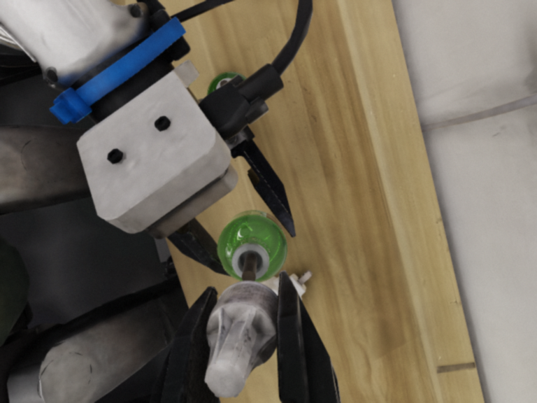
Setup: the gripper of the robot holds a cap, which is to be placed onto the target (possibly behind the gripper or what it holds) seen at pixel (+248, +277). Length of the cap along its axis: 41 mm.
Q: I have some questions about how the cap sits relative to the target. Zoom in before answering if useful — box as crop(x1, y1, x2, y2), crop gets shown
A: crop(170, 240, 310, 380)
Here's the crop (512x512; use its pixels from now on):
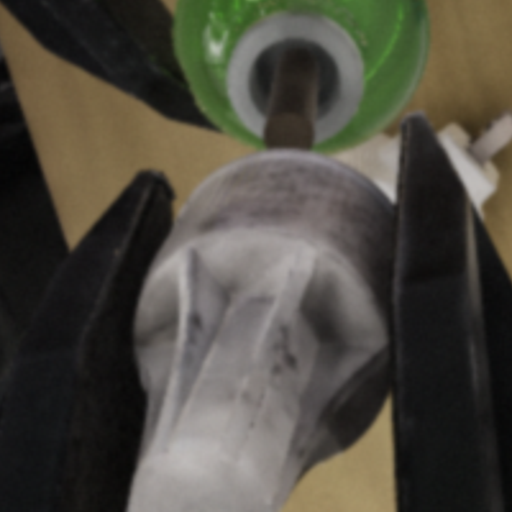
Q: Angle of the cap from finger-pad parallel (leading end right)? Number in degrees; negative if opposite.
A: 1.1
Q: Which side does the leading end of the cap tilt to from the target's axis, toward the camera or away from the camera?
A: Toward
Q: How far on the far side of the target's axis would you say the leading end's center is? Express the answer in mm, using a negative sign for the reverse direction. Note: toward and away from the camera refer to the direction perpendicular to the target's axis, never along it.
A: 4
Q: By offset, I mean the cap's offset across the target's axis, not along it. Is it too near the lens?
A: No
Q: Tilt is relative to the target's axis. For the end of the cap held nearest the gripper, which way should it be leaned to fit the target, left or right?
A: right
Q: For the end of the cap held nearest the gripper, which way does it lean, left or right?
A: left
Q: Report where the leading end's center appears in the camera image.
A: (292, 267)
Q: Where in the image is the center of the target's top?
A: (288, 137)
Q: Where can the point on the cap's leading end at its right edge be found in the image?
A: (417, 287)
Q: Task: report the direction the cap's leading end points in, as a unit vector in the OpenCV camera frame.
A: [0.13, -0.16, 0.98]
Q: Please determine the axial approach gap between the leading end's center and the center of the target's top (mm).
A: 29 mm
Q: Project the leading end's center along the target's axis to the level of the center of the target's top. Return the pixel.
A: (300, 168)
